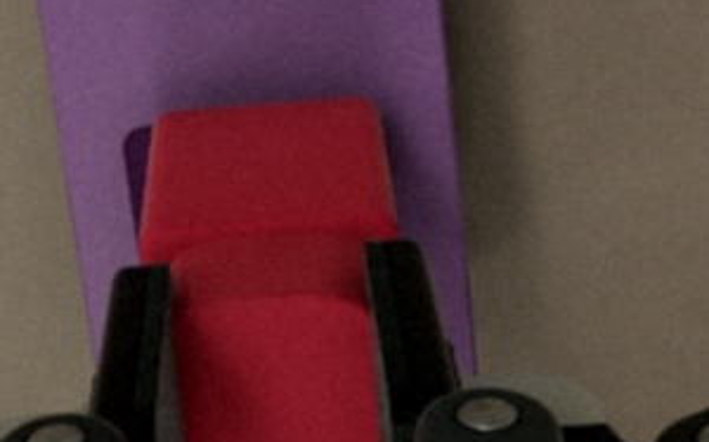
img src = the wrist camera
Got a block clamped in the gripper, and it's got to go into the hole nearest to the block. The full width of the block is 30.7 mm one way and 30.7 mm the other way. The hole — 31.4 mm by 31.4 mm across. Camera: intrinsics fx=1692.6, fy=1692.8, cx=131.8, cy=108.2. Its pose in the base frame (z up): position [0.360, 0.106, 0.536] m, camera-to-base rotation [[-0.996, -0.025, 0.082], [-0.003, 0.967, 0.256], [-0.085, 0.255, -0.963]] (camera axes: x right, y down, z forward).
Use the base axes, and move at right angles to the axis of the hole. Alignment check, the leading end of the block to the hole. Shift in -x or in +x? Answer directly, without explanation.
+x
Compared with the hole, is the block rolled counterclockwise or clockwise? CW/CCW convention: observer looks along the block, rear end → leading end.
Clockwise
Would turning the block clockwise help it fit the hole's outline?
No.
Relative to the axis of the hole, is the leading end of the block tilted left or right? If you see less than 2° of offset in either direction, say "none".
none
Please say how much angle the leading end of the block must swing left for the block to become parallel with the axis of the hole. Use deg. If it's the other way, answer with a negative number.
-1
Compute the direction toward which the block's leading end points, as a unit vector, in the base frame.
[0.02, -0.10, -1.00]
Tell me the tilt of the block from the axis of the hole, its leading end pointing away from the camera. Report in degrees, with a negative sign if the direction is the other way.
-6
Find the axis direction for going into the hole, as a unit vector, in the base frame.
[0.00, 0.00, -1.00]
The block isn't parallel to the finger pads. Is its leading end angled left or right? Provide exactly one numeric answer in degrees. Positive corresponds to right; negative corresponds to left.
0
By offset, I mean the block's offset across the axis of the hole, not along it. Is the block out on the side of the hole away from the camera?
No
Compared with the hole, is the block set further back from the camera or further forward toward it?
Further forward
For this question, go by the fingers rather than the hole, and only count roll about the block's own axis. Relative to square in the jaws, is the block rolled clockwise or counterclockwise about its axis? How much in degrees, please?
0°
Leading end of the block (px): (272, 206)
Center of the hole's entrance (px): (245, 223)
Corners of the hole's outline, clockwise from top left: (119, 129), (345, 103), (369, 316), (150, 338)
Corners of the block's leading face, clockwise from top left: (150, 111), (378, 93), (390, 299), (172, 313)
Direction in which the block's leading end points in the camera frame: [0.07, -0.35, 0.94]
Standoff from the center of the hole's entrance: 3.8 mm
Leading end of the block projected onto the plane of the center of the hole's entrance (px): (272, 198)
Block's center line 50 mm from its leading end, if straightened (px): (269, 348)
